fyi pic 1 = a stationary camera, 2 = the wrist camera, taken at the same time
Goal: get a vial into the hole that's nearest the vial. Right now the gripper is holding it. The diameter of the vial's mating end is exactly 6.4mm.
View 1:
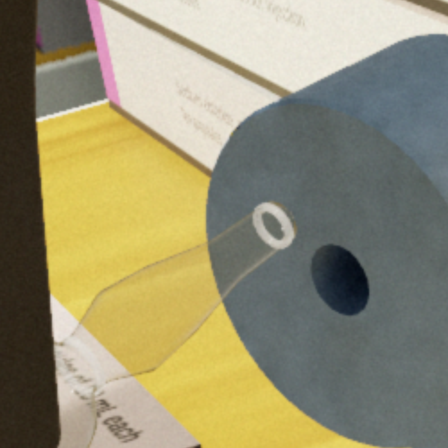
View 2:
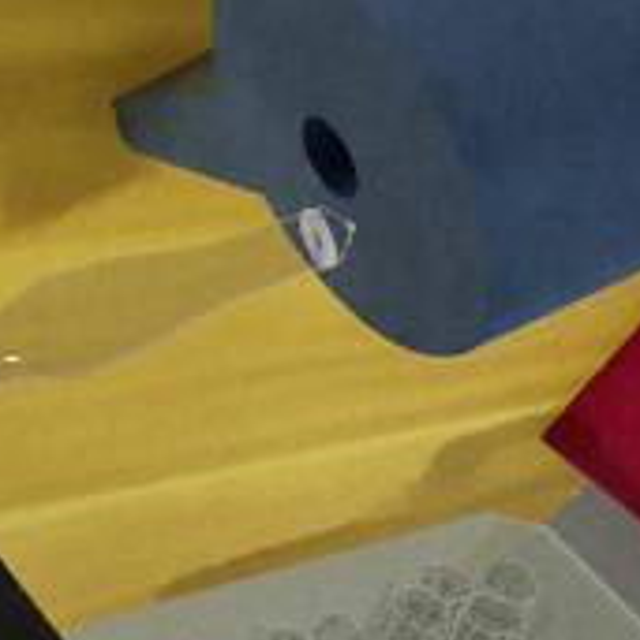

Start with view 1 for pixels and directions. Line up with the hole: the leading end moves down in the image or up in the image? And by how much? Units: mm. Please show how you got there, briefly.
Leading end at (291, 212), hole at (339, 280)
Gap along the axis ≈ 3.4 mm
Pushed straight in, it lands at (313, 201)
Its miss has a component of 82.1 px up in the image
Scale that way ≈ 9.43 px/mm
Offset = 82.1 / 9.43 = 8.7 mm
Answer: 8.7 mm down
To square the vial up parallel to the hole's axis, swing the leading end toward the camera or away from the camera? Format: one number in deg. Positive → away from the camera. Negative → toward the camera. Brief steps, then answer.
If it were straight, the vial would be seen about 48° from end-on
It's seen about 53° from end-on
Its tail end leans 53 - 48 = 5° away from the camera, so its leading end points toward the camera
Answer: 5
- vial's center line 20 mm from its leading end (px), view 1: (162, 306)
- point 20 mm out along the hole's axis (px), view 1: (211, 352)
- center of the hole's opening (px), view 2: (329, 158)
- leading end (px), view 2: (355, 225)
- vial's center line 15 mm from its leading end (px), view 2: (173, 288)
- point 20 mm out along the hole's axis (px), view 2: (120, 260)
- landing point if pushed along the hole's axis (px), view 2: (394, 206)
